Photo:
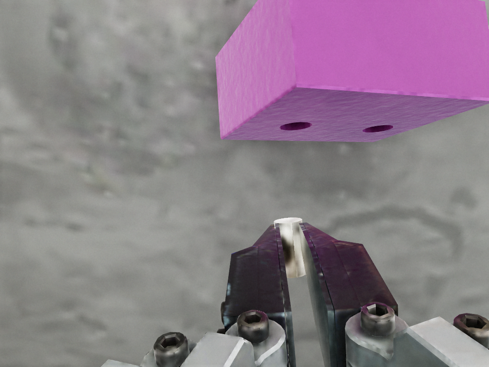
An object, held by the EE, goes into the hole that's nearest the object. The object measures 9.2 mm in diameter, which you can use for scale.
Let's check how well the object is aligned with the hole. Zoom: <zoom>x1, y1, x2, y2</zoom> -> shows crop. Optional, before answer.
<zoom>160, 90, 390, 320</zoom>
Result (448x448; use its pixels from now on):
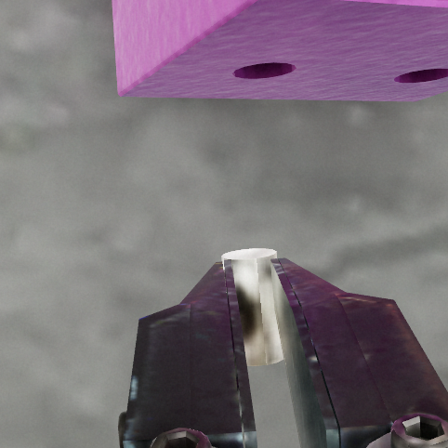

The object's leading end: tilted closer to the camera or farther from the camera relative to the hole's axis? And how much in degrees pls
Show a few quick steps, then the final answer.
If it were straight, the object would be seen about 89° from end-on
It's seen about 101° from end-on
Its rear end leans 101 - 89 = 12° farther from the camera, so its leading end points closer to the camera
So: 12 degrees closer

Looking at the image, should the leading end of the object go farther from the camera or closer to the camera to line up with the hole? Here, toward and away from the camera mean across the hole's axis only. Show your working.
Leading end at (248, 253), hole at (264, 71)
Gap along the axis ≈ 29.1 mm
Pushed straight in, it lands at (235, 82)
Its miss has a component of 8.8 px farther from the camera
Scale that way ≈ 1.38 px/mm
Offset = 8.8 / 1.38 = 6.4 mm
So: Closer

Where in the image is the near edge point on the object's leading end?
(248, 259)

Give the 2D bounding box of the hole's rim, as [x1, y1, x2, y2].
[232, 62, 296, 78]

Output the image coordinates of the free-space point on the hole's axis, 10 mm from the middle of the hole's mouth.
(269, 132)

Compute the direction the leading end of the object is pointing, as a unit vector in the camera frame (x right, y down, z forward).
[-0.10, -0.99, -0.09]

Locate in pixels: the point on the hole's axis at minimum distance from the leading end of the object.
(279, 251)
